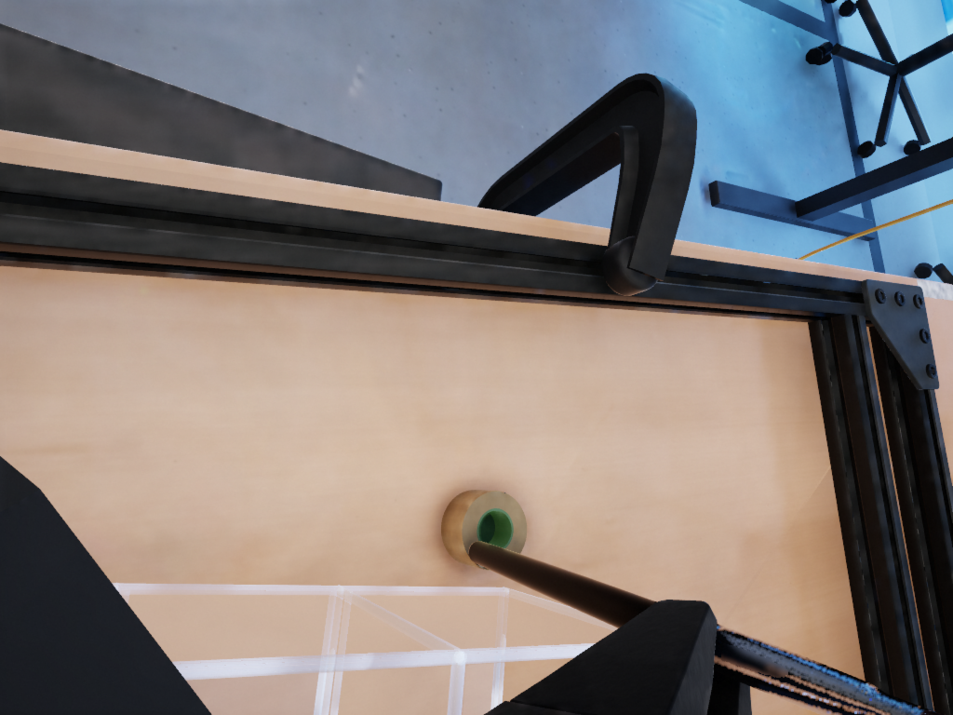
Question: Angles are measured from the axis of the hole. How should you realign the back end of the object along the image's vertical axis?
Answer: Tilt it up

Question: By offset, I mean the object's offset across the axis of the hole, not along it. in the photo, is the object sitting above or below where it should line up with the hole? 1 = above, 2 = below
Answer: 2

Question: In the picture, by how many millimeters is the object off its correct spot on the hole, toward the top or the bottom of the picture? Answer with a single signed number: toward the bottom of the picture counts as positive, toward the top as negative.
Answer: +7.2 mm

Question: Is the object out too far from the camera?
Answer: No

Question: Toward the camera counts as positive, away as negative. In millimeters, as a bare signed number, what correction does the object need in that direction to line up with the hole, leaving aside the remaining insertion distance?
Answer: -6.9

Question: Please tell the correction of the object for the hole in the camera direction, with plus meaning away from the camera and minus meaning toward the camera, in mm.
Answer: +6.9 mm
